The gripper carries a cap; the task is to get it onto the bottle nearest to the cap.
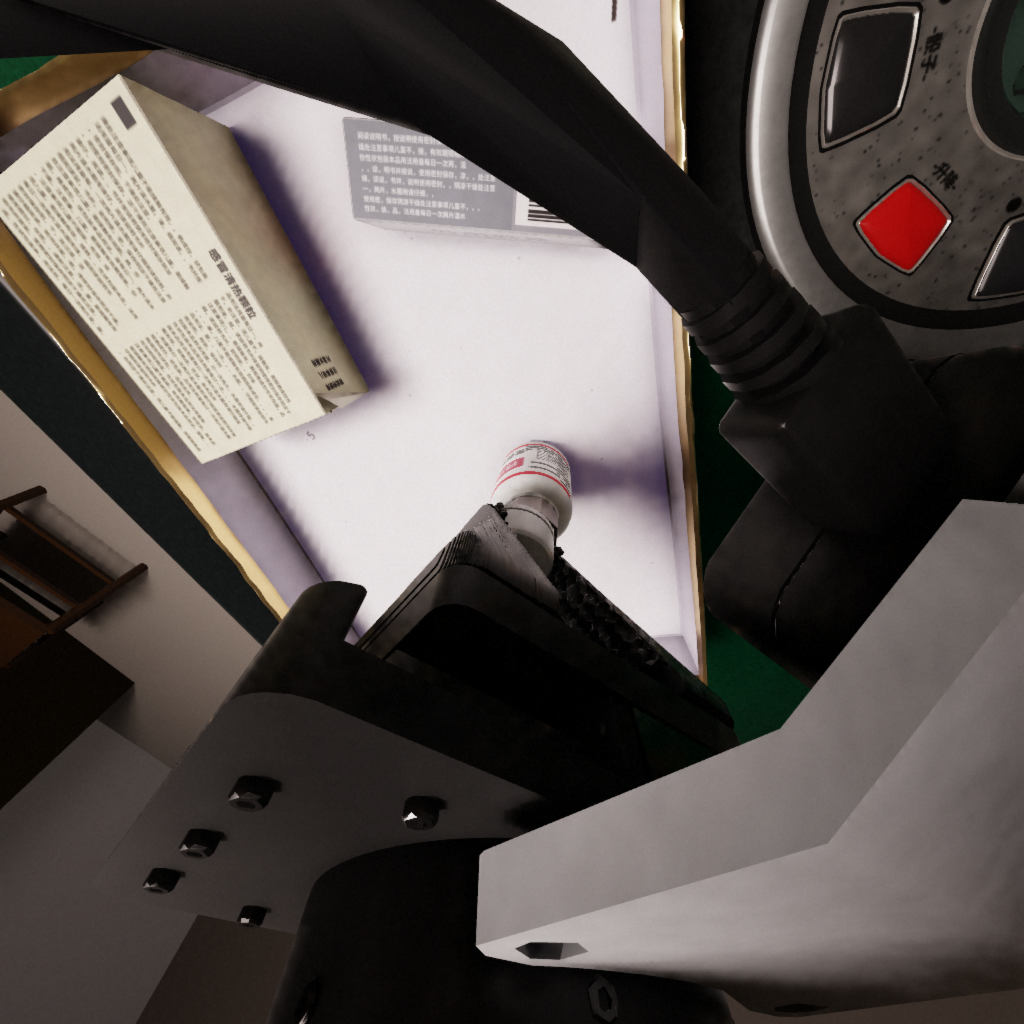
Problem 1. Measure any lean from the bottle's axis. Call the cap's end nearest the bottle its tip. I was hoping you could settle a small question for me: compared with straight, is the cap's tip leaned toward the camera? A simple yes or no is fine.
Yes
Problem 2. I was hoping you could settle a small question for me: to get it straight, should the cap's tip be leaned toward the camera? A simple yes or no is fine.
No
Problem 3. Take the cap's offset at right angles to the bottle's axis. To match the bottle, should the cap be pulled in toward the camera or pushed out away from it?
Pushed out
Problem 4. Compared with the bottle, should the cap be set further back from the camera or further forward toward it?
Further back
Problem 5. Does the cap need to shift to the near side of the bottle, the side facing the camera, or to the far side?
far
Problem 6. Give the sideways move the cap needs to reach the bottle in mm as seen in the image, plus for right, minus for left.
+5.0 mm
